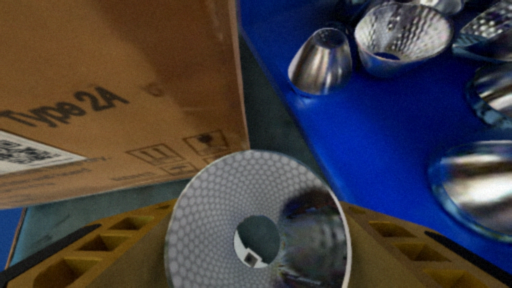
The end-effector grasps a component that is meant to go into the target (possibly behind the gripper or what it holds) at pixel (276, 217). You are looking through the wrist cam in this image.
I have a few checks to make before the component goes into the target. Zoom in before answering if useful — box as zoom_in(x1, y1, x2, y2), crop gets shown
zoom_in(150, 68, 370, 288)
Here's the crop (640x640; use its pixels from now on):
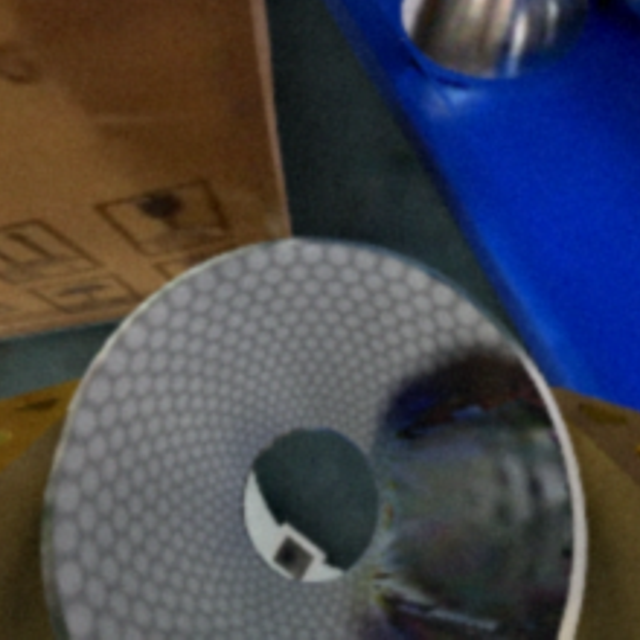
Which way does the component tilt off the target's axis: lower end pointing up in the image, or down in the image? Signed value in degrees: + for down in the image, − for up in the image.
10.0
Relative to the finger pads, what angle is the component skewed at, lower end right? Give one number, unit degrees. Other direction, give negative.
-0.7
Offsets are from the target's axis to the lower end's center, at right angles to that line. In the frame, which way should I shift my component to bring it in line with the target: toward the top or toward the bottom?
top
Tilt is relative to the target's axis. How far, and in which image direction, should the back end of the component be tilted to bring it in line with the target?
3.7° to the left
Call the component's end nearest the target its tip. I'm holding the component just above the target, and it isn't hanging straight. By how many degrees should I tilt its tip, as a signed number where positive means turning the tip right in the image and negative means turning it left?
3.7°
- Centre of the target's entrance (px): [368, 434]
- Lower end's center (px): [311, 500]
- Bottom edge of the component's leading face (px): [311, 594]
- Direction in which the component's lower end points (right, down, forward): [0.00, 0.58, 0.82]
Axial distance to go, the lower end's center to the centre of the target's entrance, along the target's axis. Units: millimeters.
Unclear from nearly end-on: about 36 to 54 mm. A look from the side would settle it.
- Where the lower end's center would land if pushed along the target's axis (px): [319, 493]
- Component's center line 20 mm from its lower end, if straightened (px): [305, 505]
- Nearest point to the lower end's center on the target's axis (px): [374, 424]
